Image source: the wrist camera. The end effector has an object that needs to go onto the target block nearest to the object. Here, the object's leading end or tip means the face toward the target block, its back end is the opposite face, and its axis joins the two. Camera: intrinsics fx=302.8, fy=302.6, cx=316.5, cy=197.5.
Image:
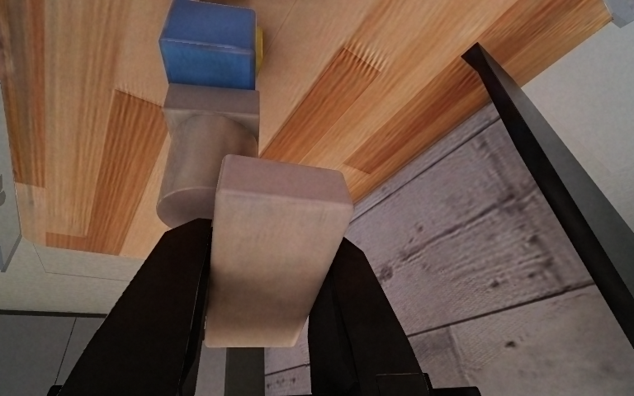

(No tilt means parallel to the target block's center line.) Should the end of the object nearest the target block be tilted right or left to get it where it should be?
left
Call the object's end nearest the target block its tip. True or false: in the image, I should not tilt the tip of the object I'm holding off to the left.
False
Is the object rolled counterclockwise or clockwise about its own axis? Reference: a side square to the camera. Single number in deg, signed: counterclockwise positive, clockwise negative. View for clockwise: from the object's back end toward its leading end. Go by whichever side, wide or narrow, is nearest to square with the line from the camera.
-9
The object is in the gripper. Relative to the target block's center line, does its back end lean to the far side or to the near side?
near side
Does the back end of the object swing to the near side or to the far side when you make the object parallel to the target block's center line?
far side
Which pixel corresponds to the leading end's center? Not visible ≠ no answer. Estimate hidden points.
(266, 246)
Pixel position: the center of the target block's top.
(209, 216)
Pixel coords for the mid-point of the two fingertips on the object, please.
(267, 251)
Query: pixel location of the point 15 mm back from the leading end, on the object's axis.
(266, 290)
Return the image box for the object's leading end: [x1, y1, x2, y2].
[210, 149, 344, 305]
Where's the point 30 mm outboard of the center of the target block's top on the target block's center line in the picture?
(198, 319)
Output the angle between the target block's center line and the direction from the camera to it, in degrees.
59°
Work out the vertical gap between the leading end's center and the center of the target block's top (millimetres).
11 mm
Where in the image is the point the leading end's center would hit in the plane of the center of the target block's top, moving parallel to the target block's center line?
(266, 215)
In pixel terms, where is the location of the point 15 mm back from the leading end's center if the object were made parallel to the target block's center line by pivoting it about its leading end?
(267, 297)
